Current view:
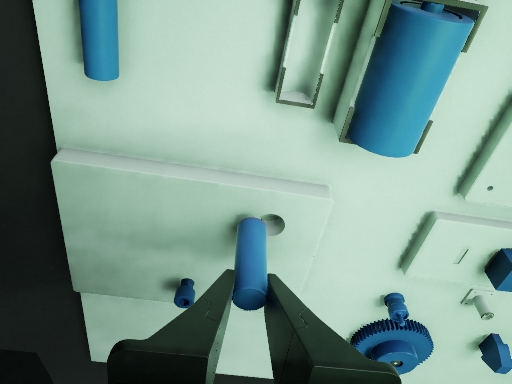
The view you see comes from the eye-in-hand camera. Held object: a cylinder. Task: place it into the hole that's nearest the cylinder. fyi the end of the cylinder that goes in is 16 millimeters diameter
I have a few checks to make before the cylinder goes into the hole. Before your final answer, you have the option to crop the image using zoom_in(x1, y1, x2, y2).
zoom_in(160, 180, 310, 330)
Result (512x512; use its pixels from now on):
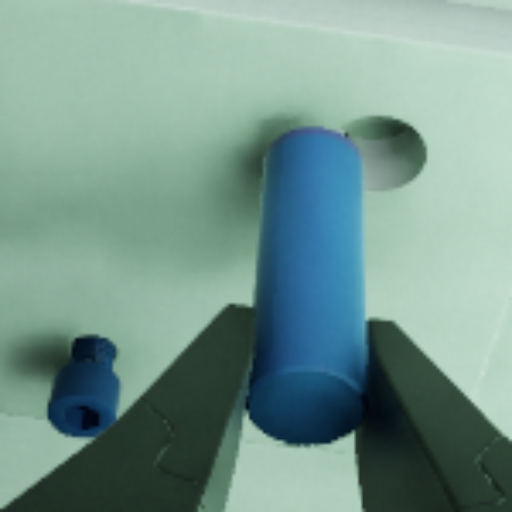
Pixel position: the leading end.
(313, 163)
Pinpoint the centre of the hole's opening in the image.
(376, 155)
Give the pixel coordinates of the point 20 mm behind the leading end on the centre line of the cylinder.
(311, 251)
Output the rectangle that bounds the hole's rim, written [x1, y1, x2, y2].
[325, 116, 426, 192]
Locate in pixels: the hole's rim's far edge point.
(375, 192)
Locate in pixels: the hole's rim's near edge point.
(376, 116)
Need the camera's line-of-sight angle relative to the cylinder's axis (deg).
41 degrees
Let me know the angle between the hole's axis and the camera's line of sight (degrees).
42 degrees
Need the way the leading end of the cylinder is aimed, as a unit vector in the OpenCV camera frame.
[0.01, -0.58, 0.82]
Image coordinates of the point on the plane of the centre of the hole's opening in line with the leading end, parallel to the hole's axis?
(314, 133)
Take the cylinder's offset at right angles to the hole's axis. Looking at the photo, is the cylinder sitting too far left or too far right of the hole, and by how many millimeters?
Too far left, 10 mm
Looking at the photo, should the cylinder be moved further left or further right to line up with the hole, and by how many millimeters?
Further right, 10 mm
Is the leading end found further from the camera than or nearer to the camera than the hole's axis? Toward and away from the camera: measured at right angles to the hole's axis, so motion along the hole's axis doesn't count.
nearer
